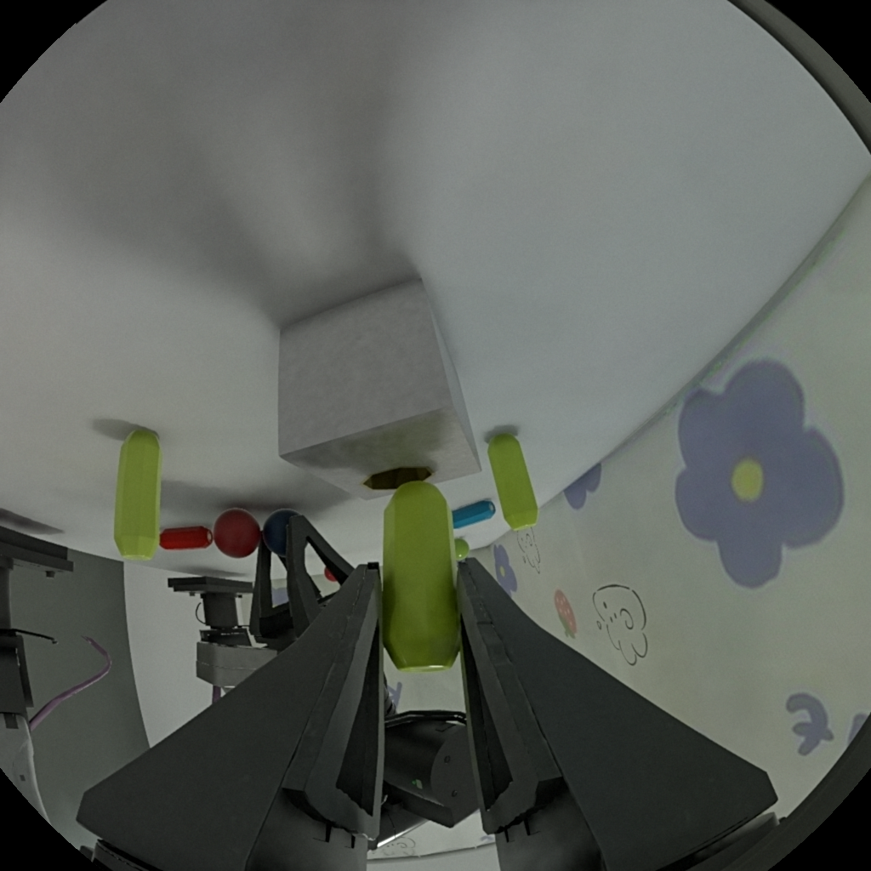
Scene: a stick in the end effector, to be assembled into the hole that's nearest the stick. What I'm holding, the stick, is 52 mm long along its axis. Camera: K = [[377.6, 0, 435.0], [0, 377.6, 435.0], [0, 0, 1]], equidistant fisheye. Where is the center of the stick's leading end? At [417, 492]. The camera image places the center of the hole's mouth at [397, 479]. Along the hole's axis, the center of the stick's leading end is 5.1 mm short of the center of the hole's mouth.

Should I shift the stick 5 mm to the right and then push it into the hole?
Not yet. That move goes the wrong way. Tilt the stick's tail end 8° to the right and 19° away from the viewer, pivoting on its leading end. Shift the stick 5 mm to the left. Then guide it straight in.

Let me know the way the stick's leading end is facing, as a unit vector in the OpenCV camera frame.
[-0.05, -0.74, 0.67]

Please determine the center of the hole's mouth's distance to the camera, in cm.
11.6 cm

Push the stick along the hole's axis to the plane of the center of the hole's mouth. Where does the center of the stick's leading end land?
[414, 476]
